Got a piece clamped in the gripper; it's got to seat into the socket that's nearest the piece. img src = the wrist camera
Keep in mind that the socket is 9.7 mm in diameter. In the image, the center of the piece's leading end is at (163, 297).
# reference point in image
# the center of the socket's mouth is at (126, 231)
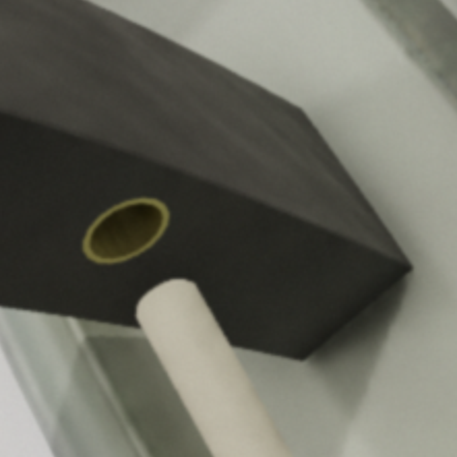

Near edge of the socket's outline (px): (114, 210)
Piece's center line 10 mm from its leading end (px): (204, 369)
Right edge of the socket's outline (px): (161, 211)
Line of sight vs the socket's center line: 52°
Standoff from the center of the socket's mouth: 17.6 mm
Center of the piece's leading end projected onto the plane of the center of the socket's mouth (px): (105, 193)
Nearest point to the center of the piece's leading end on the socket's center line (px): (183, 332)
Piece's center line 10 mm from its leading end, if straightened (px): (201, 364)
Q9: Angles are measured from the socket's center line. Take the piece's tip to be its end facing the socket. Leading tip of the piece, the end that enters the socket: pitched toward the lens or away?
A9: Toward the lens
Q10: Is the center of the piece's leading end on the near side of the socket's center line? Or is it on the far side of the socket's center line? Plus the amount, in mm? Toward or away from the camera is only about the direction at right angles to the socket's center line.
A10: 8.8 mm to the near side
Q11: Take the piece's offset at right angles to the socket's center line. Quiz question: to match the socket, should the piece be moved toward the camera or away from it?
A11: Away from it
